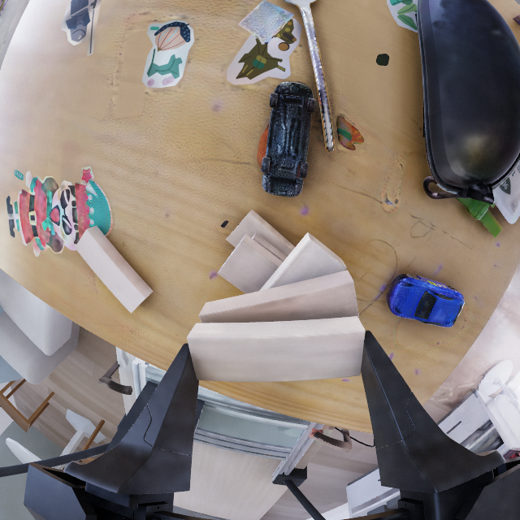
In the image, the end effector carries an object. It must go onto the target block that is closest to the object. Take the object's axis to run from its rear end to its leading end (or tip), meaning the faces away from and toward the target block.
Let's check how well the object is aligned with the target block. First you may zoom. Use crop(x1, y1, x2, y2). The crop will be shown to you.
crop(110, 170, 390, 450)
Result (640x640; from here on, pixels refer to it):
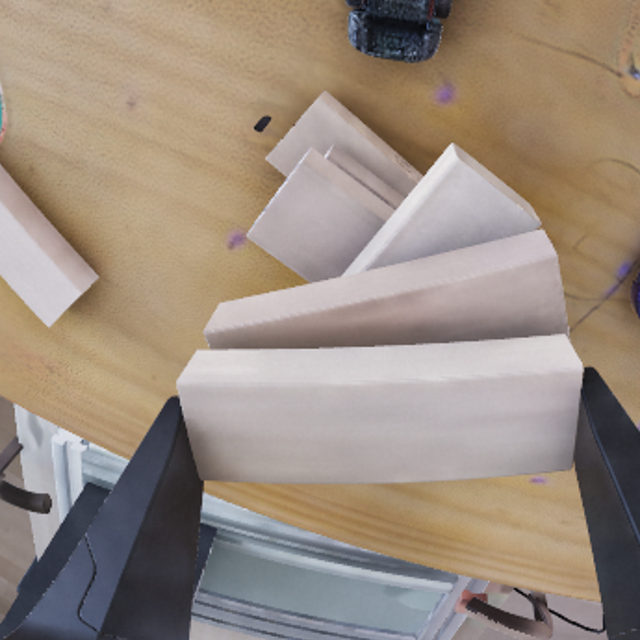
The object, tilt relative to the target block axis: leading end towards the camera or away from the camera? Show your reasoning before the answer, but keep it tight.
Leading end at (382,396)
10 mm back along its center line: (380,423)
If it were straight, that would be at (379,426)
The difference has a component of 3.1 px towards the camera
At about 3.97 px/mm, that's 3.1 / 3.97 = 0.8 mm
Its rear end leans asin(0.8 / 10) = 5° that way, so its leading end points away from the camera
Final answer: Away
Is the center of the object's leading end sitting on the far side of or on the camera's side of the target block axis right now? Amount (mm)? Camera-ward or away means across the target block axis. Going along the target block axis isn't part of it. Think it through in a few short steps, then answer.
Leading end at (382,396), target block at (386,348)
Gap along the axis ≈ 5.1 mm
Pushed straight on, it lands at (383,382)
Its miss has a component of 34.9 px away from the camera
Scale that way ≈ 3.94 px/mm
Offset = 34.9 / 3.94 = 8.9 mm
Final answer: 8.9 mm to the far side
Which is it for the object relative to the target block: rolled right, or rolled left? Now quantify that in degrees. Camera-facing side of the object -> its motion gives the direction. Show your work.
Across its leading end, its midline runs from (207,397) to (561,384)
Matched to the target block, that would run from (216,425) to (560,354)
So it's rolled about 11° right
Final answer: 11° right
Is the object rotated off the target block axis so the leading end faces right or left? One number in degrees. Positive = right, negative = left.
-1
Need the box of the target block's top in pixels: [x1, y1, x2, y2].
[200, 251, 573, 421]
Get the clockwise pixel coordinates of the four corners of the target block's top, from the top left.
(200,330), (558,251), (573,356), (240,421)
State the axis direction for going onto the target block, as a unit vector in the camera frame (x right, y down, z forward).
[0.10, -0.31, 0.94]
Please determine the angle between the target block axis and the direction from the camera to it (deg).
32
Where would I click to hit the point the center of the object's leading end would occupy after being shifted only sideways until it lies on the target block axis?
(386,361)
